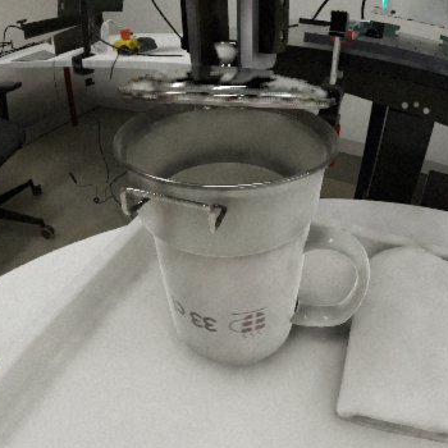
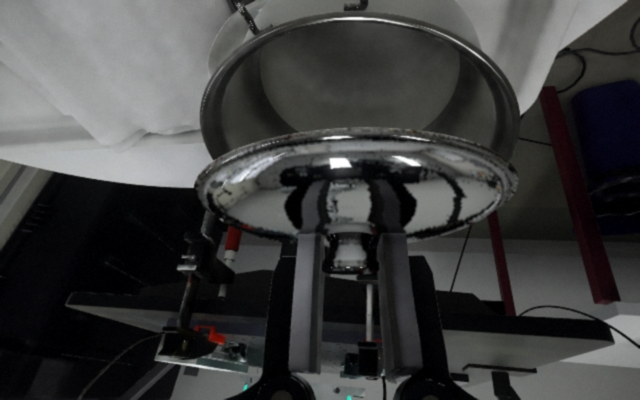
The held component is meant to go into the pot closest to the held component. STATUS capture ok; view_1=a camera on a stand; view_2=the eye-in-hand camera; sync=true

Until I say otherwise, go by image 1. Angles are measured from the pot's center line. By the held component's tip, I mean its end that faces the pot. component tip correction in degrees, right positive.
3.0

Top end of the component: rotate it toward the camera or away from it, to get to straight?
Toward

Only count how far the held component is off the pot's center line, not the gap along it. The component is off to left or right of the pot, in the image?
Left

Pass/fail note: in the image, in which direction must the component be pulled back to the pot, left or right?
Right

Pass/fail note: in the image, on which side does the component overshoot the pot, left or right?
Left
